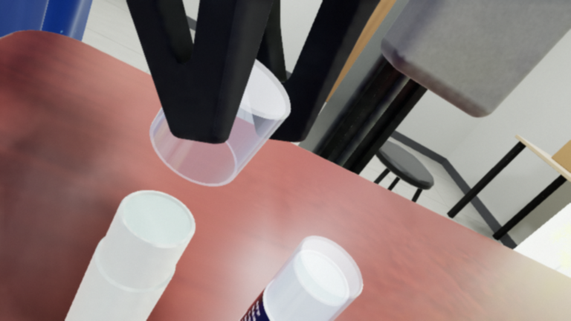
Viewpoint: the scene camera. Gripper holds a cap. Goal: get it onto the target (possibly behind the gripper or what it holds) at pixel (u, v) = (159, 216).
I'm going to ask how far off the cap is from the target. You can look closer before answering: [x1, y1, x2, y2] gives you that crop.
[50, 71, 300, 321]
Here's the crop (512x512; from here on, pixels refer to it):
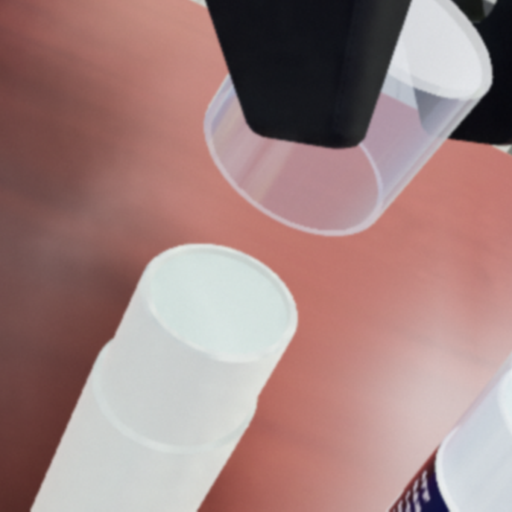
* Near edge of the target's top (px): [195, 351]
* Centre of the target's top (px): [223, 297]
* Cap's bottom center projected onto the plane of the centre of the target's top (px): [226, 299]
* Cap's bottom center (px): [299, 157]
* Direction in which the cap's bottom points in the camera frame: [-0.59, 0.63, 0.50]
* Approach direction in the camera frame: [-0.50, 0.75, 0.43]
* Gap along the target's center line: 26.3 mm
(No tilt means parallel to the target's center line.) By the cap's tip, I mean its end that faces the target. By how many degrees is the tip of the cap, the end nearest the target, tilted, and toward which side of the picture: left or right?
7° to the left
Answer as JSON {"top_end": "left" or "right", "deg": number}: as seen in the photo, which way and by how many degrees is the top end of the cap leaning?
{"top_end": "right", "deg": 7}
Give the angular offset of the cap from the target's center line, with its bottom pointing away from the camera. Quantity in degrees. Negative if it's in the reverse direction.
7
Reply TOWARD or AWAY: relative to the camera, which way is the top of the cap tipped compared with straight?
TOWARD
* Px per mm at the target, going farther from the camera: 4.9
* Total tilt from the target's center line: 9°
